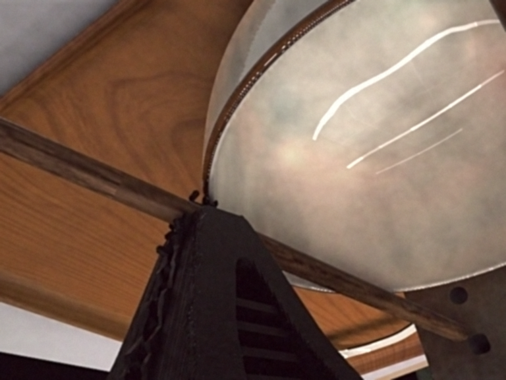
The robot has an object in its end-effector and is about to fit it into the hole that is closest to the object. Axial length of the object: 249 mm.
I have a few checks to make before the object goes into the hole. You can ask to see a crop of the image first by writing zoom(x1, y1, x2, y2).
zoom(406, 270, 506, 370)
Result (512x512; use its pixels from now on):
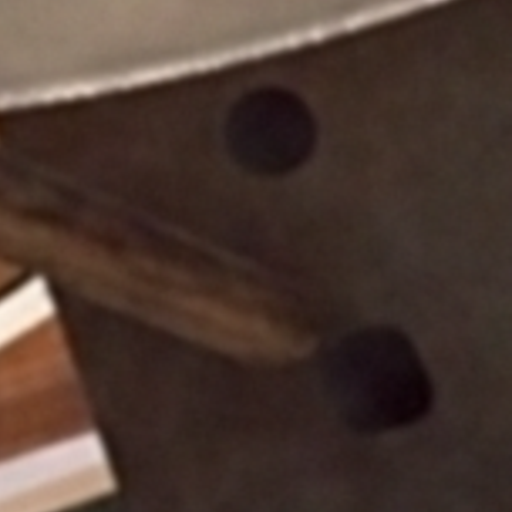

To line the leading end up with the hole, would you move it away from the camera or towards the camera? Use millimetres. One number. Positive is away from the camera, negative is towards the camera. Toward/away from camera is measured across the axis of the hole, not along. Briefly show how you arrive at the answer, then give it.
Leading end at [280, 326], hole at [374, 379]
Gap along the axis ≈ 7.7 mm
Pushed straight in, it lands at [316, 346]
Its miss has a component of 66.4 px away from the camera
Scale that way ≈ 13.69 px/mm
Offset = 66.4 / 13.69 = 4.9 mm
So: -4.9

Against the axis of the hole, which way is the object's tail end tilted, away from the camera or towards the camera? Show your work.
If it were straight, the object would be seen about 22° from end-on
It's seen about 25° from end-on
Its tail end leans 25 - 22 = 3° away from the camera, so its leading end points towards the camera
So: away

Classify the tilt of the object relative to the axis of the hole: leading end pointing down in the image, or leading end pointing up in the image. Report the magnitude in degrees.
up, 3 deg

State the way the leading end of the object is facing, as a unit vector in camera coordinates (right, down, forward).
[0.70, 0.37, 0.61]

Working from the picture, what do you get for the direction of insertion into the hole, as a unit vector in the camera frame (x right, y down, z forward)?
[0.66, 0.40, 0.64]

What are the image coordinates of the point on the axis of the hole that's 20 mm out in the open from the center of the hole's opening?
[277, 324]
